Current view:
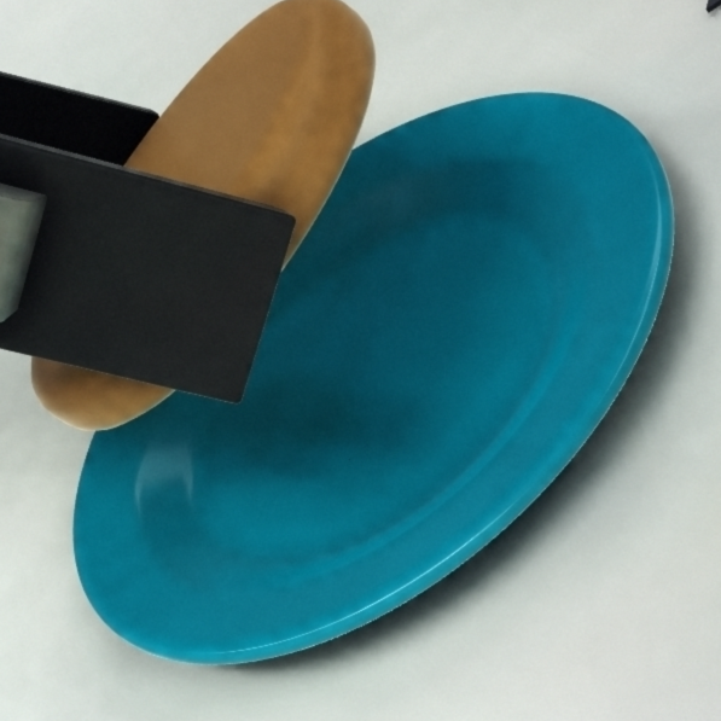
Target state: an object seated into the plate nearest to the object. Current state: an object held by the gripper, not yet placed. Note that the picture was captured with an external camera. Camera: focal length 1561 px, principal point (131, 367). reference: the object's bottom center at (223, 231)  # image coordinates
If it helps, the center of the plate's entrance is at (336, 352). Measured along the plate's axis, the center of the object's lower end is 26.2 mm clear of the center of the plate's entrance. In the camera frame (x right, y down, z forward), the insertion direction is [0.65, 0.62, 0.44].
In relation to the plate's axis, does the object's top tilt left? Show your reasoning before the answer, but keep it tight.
Bottom at (223, 231)
10 mm back along its center line: (163, 189)
If it were straight, that would be at (175, 181)
The difference has a component of 14.5 px left
At about 7.63 px/mm, that's 14.5 / 7.63 = 1.9 mm
Its top leans asin(1.9 / 10) = 11° that way, so its bottom points right
=> Yes
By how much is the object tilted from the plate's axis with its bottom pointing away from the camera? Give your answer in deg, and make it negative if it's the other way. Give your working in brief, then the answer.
If it were straight, the object would be seen about 65° from end-on
It's seen about 74° from end-on
Its top leans 74 - 65 = 9° farther from the camera, so its bottom points closer to the camera
=> -9
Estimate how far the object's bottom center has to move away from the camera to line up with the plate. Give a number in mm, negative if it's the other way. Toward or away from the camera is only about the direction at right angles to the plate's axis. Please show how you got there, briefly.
Bottom at (223, 231), plate at (336, 352)
Gap along the axis ≈ 26.2 mm
Pushed straight in, it lands at (338, 353)
Its miss has a component of 1.5 px closer to the camera
Scale that way ≈ 3.68 px/mm
Offset = 1.5 / 3.68 = 0.4 mm
=> 0.4
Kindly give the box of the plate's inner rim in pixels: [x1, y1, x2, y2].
[97, 115, 631, 626]
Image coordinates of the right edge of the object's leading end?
(368, 32)
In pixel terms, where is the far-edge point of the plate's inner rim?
(239, 249)
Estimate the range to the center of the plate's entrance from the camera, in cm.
22.3 cm
